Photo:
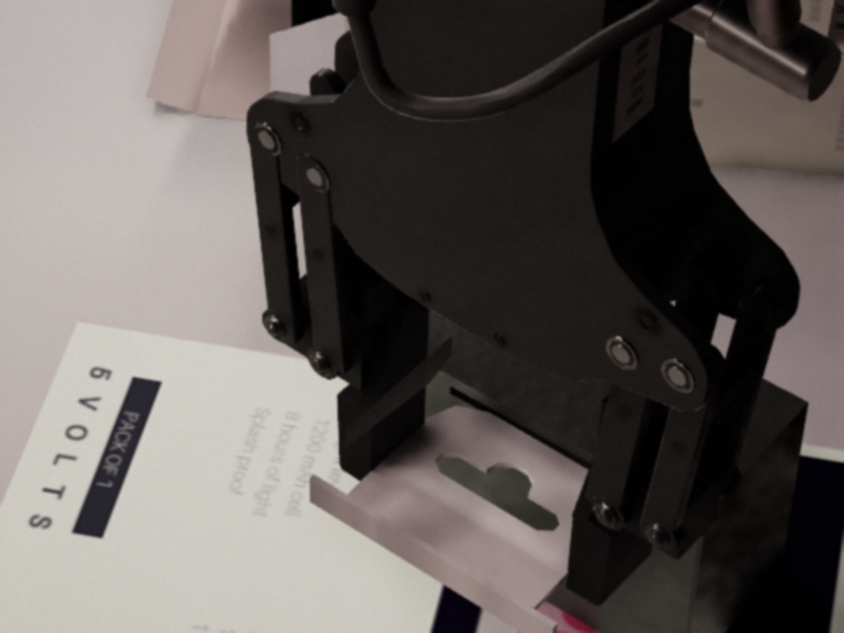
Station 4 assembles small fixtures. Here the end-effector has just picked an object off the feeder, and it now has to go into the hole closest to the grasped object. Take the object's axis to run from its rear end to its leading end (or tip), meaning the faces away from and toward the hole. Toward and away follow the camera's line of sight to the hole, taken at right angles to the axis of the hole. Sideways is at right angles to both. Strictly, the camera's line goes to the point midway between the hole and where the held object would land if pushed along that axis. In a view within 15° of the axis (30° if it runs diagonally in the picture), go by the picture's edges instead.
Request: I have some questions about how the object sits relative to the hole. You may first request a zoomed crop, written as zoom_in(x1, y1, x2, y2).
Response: zoom_in(380, 263, 750, 633)
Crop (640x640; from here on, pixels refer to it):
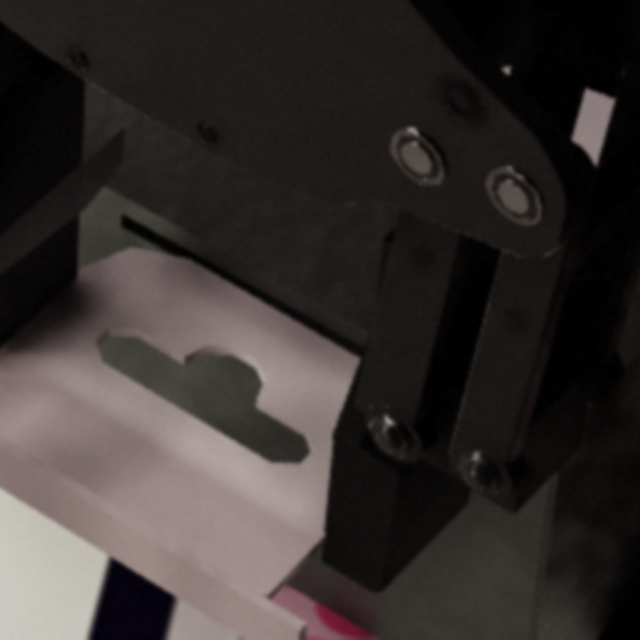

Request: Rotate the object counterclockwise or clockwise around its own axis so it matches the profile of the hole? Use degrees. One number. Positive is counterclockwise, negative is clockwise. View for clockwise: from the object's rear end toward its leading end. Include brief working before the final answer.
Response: Across its leading end, its midline runs from (161, 247) to (409, 391)
Matched to the hole, that would run from (161, 248) to (409, 390)
So it's rolled about 1° clockwise
Answer: 1

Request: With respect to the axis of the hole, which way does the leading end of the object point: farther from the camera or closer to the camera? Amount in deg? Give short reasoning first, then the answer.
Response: Leading end at (283, 318)
30 mm back along its center line: (103, 499)
If it were straight, that would be at (107, 495)
The difference has a component of 5.8 px farther from the camera
At about 5.43 px/mm, that's 5.8 / 5.43 = 1.1 mm
Its rear end leans asin(1.1 / 30) = 2° that way, so its leading end points closer to the camera
Answer: 2 deg closer
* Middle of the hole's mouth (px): (281, 308)
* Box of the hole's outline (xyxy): [121, 213, 448, 407]
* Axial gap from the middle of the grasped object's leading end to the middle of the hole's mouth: 0.6 mm
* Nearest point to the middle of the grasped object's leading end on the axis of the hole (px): (278, 312)
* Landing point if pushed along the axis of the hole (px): (287, 314)
